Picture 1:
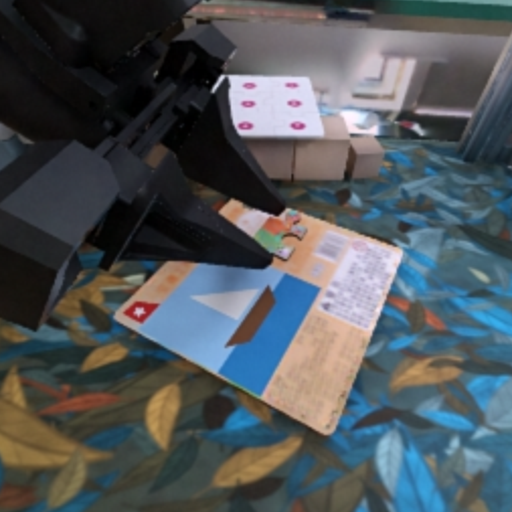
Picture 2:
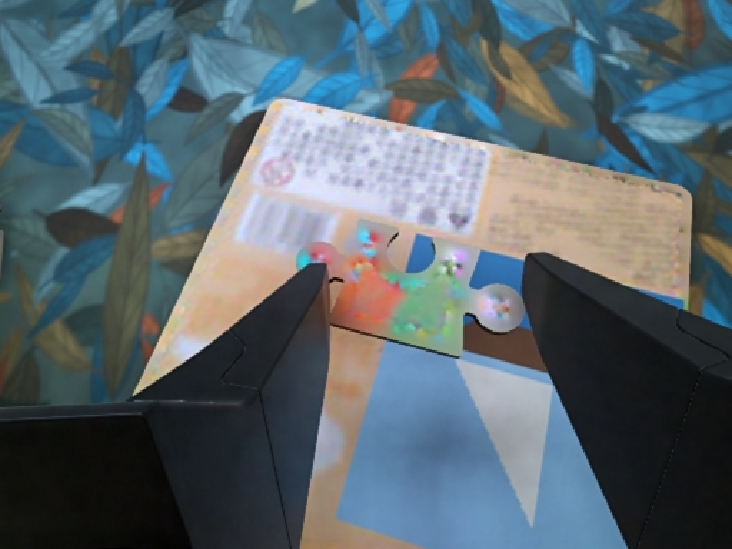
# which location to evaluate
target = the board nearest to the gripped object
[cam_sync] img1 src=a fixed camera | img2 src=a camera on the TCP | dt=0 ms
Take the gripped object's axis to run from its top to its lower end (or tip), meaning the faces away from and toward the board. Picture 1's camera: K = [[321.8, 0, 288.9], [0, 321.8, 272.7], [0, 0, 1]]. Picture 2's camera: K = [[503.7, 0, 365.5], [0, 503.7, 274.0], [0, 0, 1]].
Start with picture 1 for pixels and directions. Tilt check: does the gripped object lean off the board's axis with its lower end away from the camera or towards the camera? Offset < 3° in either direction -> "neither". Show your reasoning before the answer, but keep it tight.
Lower end at [277, 239]
10 mm back along its center line: [277, 227]
If it were straight, that would be at [277, 227]
The difference has a component of 0.1 px away from the camera
At about 1.15 px/mm, that's 0.1 / 1.15 = 0.1 mm
Its top leans asin(0.1 / 10) = 1° that way, so its lower end points towards the camera
=> neither
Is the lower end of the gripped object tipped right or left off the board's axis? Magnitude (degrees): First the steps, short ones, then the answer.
Lower end at [277, 239]
10 mm back along its center line: [277, 227]
If it were straight, that would be at [277, 227]
The difference has a component of 0.6 px left
At about 1.69 px/mm, that's 0.6 / 1.69 = 0.4 mm
Its top leans asin(0.4 / 10) = 2° that way, so its lower end points right
=> 2° right
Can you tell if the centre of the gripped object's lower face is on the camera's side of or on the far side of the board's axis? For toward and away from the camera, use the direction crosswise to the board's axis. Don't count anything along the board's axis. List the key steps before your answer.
Picture 1: lower end at [277, 239], board at [273, 280]
Picture 2: lower end at [407, 287], board at [422, 335]
Let g be the gap along the axis, d the offset away from picture 1's camera, and s the offset to the right in picture 1
s ≈ 2.7 mm
In picture 1 it looks 25.0 mm out along the axis: 0.62 g + 0.79 d - 0.01 s = 25.0
In picture 2 it looks 9.4 mm out along the axis: 0.31 g - 0.48 d + 0.82 s = 9.4
Solving: g = 32.6 mm, d = 6.1 mm
=> far side
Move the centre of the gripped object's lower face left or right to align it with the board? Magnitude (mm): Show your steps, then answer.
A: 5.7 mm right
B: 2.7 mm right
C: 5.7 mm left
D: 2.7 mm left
Lower end at [277, 239], board at [273, 280]
Gap along the axis ≈ 32.9 mm
Pushed straight on, it lands at [277, 273]
Its miss has a component of 3.9 px right
Scale that way ≈ 1.45 px/mm
Offset = 3.9 / 1.45 = 2.7 mm
=> D
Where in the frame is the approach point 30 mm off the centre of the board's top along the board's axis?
[273, 249]
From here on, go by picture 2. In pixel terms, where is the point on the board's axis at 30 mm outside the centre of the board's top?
[433, 297]
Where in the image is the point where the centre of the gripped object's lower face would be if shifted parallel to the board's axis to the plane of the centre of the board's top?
[400, 330]
